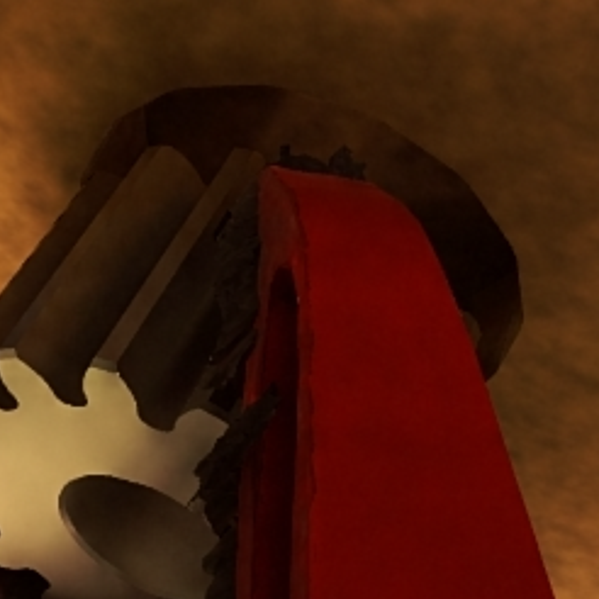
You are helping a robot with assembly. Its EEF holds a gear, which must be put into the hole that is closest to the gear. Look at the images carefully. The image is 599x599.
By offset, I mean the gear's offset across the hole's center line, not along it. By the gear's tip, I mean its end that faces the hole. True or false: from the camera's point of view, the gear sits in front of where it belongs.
False
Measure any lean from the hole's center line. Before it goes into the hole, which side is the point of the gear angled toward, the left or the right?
It's angled toward the right.
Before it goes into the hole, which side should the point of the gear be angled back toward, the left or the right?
It should be angled back toward the left.
